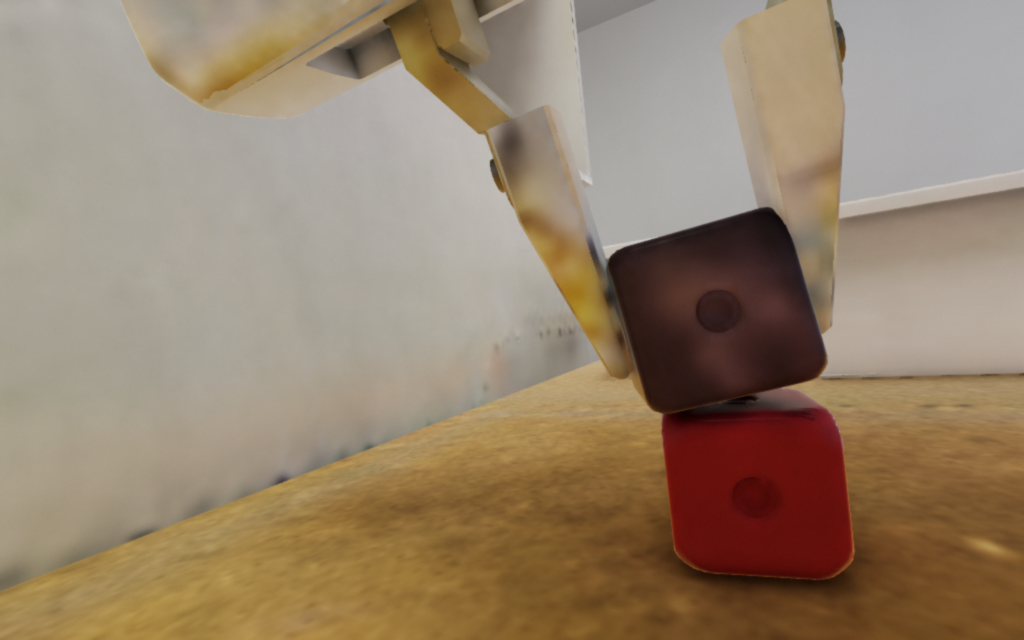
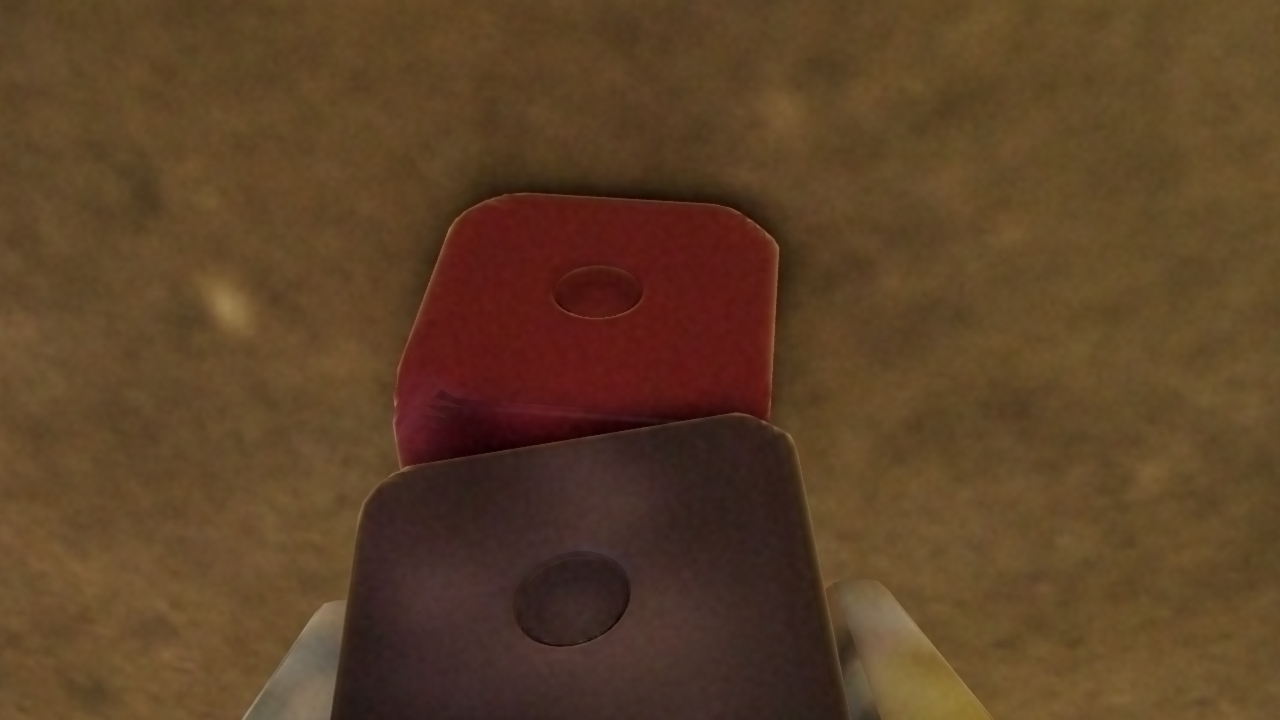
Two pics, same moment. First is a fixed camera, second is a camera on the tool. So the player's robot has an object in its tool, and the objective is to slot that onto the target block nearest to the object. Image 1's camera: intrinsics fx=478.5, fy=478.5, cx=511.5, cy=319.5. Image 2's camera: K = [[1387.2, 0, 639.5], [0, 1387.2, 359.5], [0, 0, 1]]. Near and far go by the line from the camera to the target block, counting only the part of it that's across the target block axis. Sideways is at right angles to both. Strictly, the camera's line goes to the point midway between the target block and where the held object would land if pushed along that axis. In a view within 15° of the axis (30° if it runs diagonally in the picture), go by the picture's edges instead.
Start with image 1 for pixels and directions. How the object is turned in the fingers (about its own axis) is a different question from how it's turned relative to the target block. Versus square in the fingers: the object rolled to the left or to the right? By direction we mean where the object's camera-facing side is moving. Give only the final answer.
right
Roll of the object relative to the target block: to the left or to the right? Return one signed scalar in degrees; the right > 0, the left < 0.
+10
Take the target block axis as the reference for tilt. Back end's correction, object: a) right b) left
a
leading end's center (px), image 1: [719, 387]
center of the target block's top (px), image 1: [735, 399]
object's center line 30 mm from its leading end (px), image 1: [683, 263]
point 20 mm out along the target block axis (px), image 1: [726, 313]
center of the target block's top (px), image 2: [577, 540]
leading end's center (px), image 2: [608, 566]
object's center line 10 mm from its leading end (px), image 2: [612, 657]
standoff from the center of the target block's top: 3.0 mm
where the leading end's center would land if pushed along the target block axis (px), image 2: [612, 541]
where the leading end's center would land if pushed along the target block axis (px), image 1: [720, 400]
